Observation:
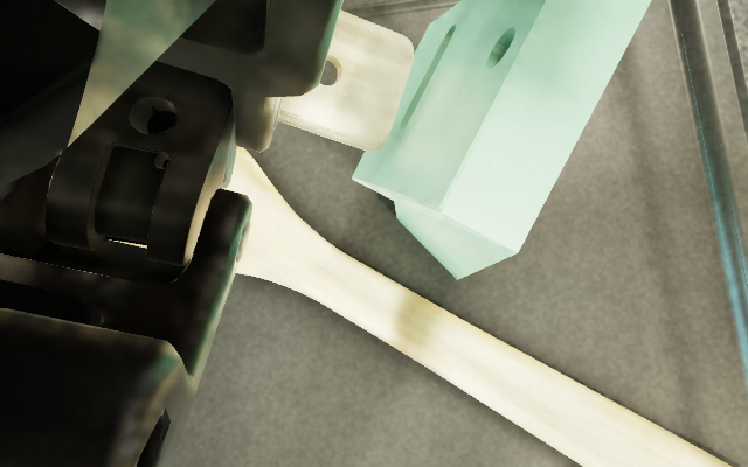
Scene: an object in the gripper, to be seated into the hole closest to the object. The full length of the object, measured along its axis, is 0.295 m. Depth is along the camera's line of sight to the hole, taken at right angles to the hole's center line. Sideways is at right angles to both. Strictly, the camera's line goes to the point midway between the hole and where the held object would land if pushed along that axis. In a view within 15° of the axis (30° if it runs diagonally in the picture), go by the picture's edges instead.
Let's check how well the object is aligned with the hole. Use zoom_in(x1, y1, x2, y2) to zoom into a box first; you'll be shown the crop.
zoom_in(290, 0, 570, 280)
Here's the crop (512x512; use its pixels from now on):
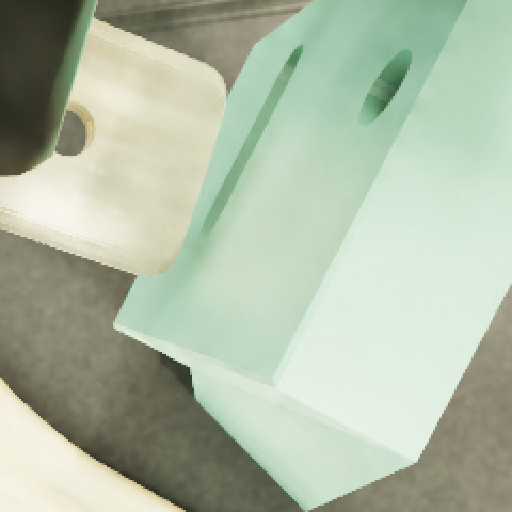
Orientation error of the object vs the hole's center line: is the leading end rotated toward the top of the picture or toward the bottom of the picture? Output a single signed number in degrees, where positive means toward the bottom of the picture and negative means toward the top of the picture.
-8
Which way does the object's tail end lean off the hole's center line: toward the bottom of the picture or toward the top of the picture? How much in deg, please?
8° down
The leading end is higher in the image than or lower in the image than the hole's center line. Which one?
lower
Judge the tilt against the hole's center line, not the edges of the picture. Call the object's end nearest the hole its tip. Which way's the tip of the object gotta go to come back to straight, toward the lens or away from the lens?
Toward
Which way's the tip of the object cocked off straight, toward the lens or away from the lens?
Away
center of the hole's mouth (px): (249, 144)
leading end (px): (198, 181)
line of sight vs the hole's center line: 78°
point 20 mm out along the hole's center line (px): (111, 61)
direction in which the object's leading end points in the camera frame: [0.91, 0.26, 0.32]
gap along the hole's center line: 3.9 mm
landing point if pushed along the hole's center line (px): (224, 196)
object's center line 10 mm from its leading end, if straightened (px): (128, 141)
